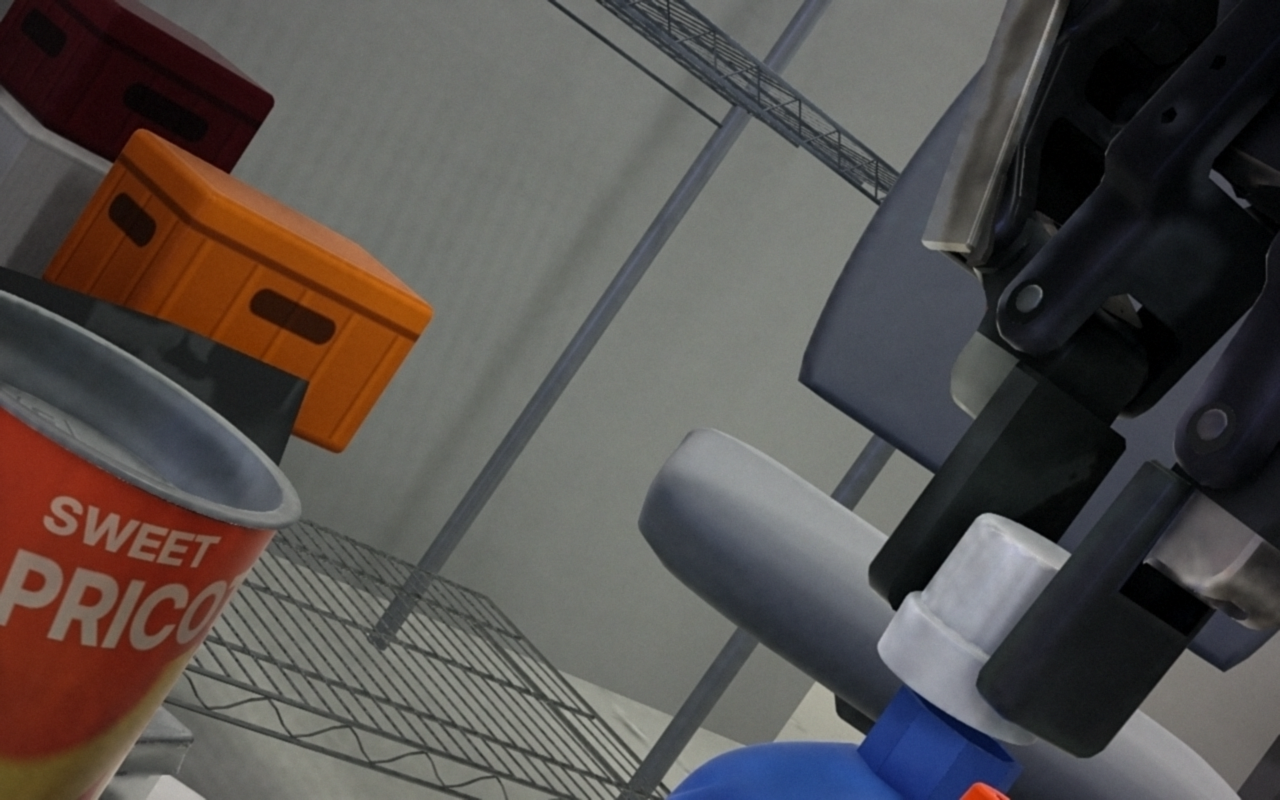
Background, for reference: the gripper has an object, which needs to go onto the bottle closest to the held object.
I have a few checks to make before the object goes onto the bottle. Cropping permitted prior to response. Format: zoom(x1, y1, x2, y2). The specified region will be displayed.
zoom(790, 440, 1150, 800)
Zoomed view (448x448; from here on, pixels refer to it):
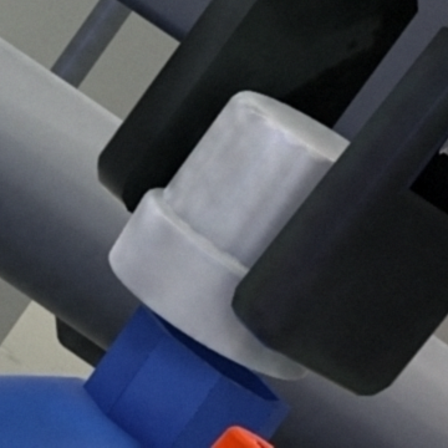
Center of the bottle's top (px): [216, 355]
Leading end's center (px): [205, 316]
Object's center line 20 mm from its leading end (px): [299, 162]
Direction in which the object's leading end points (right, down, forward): [-0.48, 0.86, 0.19]
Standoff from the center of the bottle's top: 2.9 mm
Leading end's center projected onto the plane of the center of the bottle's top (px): [189, 337]
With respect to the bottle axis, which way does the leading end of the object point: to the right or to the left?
Right
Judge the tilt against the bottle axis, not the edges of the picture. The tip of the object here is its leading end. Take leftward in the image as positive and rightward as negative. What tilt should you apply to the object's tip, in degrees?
3°
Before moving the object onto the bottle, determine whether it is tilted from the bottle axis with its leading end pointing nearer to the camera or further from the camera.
Further
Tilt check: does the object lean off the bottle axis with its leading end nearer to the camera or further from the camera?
Further
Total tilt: 8 deg
